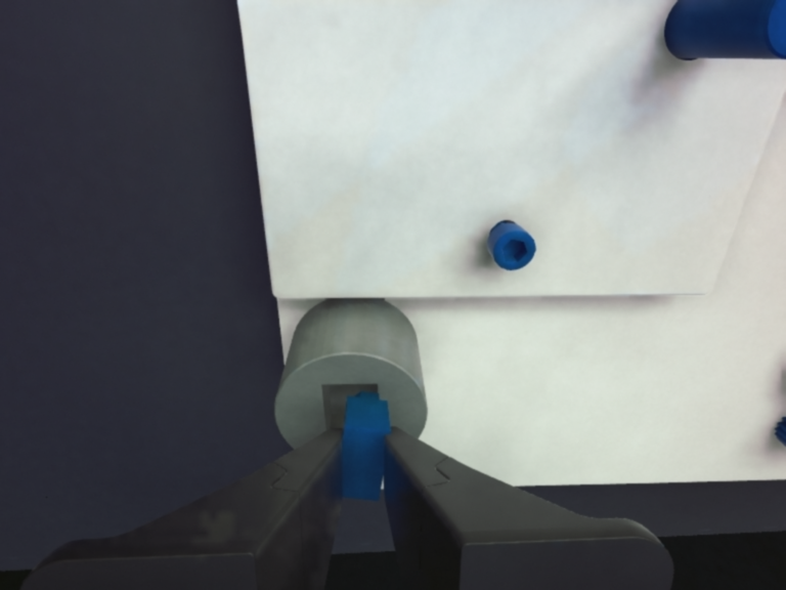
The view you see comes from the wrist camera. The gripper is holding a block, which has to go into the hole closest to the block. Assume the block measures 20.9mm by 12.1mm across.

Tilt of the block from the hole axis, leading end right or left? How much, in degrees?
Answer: 0 deg

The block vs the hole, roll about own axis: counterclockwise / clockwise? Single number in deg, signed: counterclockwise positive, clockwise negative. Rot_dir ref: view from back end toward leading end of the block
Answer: -10

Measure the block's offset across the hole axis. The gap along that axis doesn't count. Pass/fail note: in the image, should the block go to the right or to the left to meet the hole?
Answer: To the left

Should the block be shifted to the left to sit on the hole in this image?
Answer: Yes

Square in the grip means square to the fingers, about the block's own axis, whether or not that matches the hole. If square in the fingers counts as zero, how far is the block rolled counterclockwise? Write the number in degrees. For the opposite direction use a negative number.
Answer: -9

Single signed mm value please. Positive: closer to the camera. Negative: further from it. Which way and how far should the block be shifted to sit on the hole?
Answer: -2.7

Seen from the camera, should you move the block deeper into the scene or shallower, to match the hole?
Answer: Deeper

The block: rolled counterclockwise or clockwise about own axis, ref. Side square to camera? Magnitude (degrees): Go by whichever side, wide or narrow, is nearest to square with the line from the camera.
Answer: clockwise, 9 deg

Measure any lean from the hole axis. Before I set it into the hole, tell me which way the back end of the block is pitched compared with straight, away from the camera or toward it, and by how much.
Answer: Toward the camera by 15°

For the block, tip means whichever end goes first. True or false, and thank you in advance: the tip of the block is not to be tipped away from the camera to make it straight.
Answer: True

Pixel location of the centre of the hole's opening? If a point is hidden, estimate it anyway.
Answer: [351, 416]

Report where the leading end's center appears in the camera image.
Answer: [362, 416]

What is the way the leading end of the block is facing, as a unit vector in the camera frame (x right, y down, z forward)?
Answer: [-0.06, -0.23, 0.97]

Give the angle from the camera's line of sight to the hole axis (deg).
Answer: 43 deg

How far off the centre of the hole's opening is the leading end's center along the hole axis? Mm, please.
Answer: 2.7 mm

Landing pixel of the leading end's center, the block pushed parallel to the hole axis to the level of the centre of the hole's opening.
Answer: [362, 410]

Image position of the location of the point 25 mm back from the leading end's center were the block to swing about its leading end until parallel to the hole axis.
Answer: [360, 481]

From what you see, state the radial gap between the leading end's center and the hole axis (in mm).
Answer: 4.5 mm

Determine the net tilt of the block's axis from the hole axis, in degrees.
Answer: 15 deg
